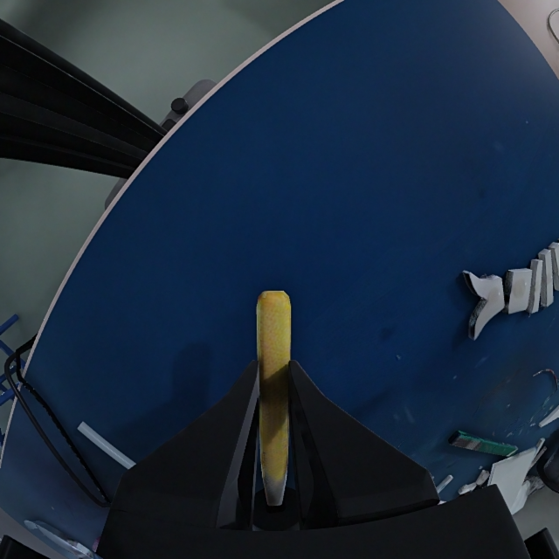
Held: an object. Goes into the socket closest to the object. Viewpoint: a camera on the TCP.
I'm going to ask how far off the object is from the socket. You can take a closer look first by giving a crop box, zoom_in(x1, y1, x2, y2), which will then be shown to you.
zoom_in(210, 430, 310, 530)
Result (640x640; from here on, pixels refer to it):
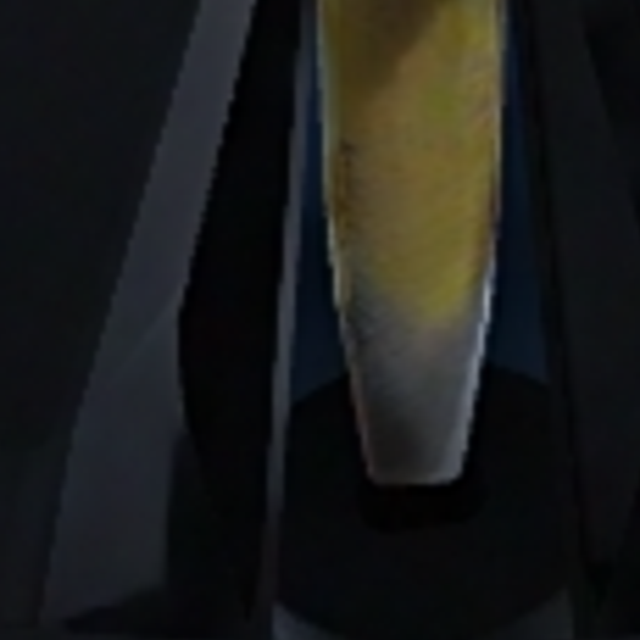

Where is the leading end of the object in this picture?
[414, 467]

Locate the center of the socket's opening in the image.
[420, 494]

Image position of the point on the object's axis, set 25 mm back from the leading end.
[412, 284]

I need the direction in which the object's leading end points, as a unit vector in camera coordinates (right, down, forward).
[0.00, 0.99, 0.11]

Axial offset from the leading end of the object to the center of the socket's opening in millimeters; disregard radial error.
5.8 mm

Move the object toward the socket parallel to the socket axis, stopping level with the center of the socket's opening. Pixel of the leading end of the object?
[423, 498]

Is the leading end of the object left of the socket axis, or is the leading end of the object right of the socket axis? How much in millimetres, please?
0.1 mm right

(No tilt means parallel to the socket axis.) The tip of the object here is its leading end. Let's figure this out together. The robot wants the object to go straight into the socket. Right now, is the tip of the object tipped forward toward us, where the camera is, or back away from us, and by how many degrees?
Forward toward us, 5 degrees.

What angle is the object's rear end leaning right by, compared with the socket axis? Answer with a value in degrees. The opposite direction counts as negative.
8

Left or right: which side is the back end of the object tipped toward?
Right

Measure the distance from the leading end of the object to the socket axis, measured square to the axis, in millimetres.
0.6
